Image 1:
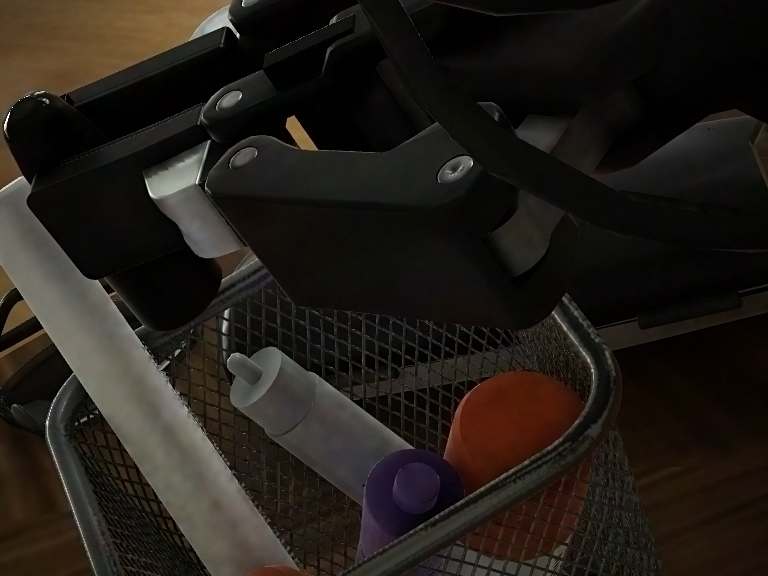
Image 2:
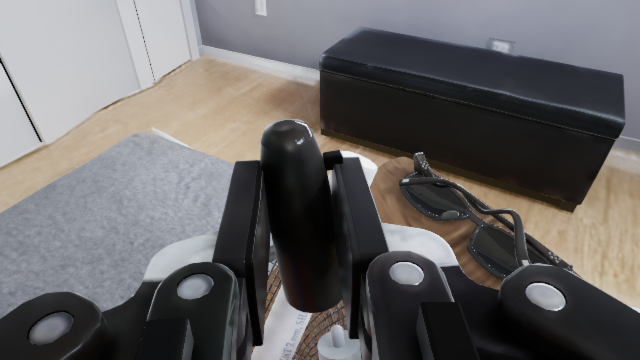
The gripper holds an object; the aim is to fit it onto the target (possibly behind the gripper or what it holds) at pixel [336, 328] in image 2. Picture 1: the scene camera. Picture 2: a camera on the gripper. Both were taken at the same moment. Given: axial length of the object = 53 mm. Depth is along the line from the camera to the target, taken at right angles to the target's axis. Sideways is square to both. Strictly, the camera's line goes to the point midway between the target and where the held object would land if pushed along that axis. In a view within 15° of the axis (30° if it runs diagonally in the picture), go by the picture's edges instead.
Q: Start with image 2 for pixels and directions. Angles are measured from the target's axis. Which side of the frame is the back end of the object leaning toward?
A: Left

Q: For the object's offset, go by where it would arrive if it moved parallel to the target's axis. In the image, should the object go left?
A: No

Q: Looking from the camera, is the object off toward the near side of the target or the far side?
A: Near side

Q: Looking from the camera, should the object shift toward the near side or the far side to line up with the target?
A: Far side

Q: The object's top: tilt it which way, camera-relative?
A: Toward the camera.
